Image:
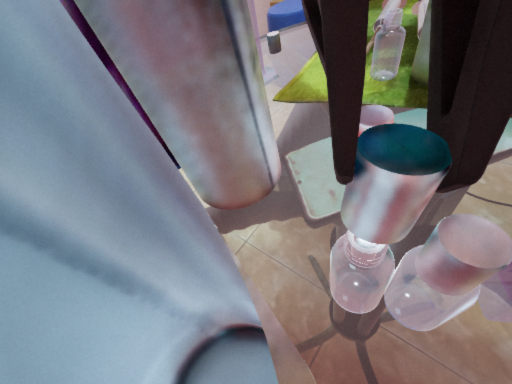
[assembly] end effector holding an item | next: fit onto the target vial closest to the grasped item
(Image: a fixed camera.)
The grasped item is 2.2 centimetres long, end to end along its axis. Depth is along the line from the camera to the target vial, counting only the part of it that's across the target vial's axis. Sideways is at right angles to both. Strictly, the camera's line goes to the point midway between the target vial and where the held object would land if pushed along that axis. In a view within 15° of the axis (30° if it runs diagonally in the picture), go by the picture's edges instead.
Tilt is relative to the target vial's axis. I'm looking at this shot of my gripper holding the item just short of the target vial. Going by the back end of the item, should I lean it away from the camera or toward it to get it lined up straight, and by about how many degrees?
Toward the camera, 5.5°
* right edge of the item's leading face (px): [411, 226]
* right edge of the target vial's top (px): [387, 242]
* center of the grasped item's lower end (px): [374, 215]
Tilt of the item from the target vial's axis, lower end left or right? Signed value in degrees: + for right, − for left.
-4.7
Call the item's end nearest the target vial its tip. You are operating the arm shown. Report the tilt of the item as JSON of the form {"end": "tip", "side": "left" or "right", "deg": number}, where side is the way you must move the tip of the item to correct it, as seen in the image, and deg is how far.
{"end": "tip", "side": "right", "deg": 4.7}
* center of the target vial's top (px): [366, 237]
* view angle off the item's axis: 41.0 degrees
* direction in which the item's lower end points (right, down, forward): [0.10, 0.68, 0.72]
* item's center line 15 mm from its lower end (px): [391, 172]
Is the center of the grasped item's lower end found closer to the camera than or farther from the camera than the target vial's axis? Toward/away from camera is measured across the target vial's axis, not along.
closer
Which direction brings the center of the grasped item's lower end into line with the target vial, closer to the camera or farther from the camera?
farther
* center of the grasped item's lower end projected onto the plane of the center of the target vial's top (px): [364, 254]
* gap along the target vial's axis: 22 mm
